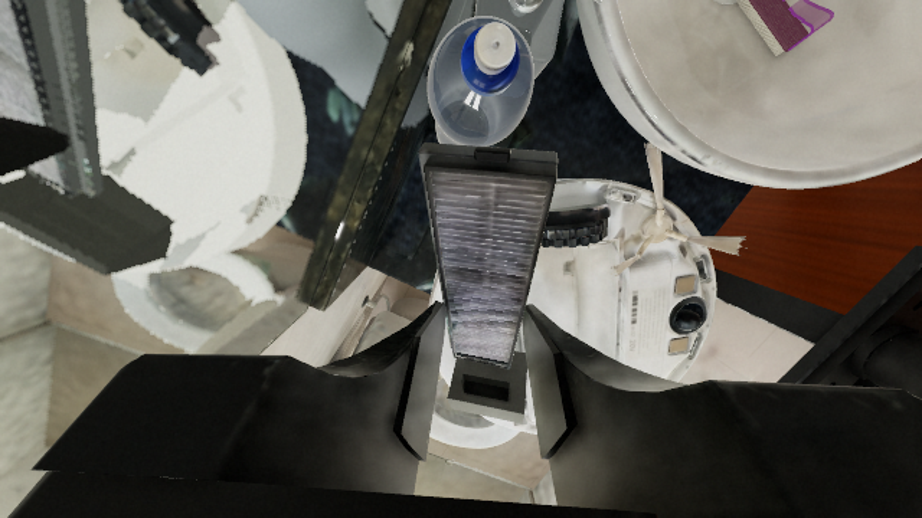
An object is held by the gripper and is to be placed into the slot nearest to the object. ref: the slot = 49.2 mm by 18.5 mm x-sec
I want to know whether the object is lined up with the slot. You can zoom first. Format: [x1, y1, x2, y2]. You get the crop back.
[280, 160, 600, 480]
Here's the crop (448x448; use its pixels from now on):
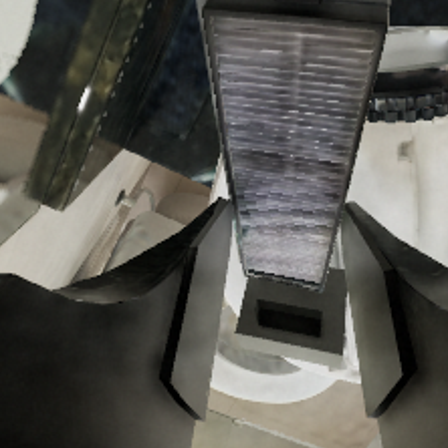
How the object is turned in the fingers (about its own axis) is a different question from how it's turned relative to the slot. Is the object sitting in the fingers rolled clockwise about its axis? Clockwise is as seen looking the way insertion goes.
Yes
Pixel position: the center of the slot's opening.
[287, 317]
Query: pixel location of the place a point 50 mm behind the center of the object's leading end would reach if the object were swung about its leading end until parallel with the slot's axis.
[274, 222]
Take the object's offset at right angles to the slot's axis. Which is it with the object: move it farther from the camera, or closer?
Move it farther from the camera, 10 mm.
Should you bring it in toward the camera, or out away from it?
Out away from it
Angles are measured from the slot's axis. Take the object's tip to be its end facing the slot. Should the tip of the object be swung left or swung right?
It should be swung right.
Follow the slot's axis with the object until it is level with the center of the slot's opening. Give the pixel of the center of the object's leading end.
[287, 332]
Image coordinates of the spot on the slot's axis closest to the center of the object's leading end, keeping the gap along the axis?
[280, 253]
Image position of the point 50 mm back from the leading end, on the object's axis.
[281, 222]
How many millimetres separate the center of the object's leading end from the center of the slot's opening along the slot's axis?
Can't tell exactly from this far: roughly 86 to 118 mm. A closer look would help.
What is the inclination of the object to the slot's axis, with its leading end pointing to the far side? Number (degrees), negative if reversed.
0
